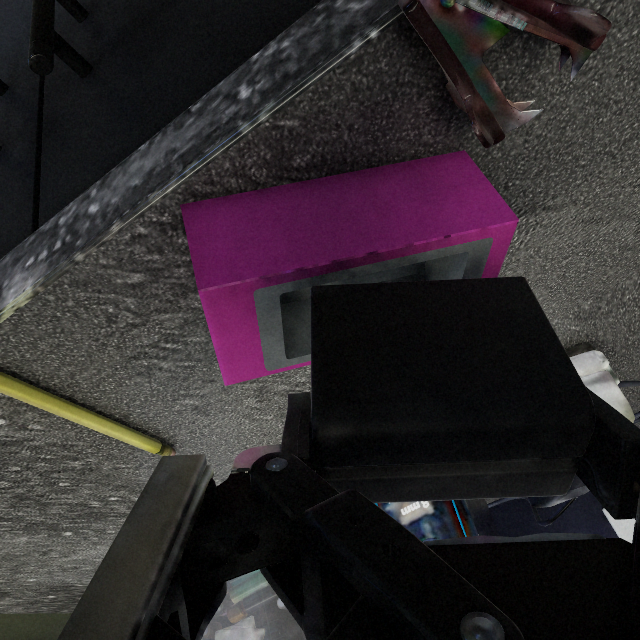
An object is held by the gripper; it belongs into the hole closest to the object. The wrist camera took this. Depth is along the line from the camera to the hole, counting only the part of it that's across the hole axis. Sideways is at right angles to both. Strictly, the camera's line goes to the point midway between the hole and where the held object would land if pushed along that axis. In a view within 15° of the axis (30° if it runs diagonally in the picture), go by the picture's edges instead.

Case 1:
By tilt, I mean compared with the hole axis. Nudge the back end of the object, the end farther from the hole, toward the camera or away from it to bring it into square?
Away from it

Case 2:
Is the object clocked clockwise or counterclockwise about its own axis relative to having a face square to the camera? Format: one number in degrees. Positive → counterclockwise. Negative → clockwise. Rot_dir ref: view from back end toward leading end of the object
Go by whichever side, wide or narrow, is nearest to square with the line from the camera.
-15

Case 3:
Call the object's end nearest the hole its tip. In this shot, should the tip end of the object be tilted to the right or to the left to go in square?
It should be tilted to the left.

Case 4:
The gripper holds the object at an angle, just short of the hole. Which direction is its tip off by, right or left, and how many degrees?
Right, 9 degrees

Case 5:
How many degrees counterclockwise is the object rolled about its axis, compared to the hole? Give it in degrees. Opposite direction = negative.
0

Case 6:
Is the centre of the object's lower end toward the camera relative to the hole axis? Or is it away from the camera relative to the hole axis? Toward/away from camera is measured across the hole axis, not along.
Toward
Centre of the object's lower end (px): (413, 326)
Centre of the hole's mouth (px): (373, 308)
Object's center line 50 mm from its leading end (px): (442, 441)
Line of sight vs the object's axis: 41 degrees
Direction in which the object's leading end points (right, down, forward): [-0.02, -0.62, 0.78]
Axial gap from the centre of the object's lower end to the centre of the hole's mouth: 19 mm
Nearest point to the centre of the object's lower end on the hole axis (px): (392, 347)
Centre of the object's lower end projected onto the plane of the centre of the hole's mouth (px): (393, 287)
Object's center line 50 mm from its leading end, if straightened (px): (479, 456)
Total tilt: 20 degrees
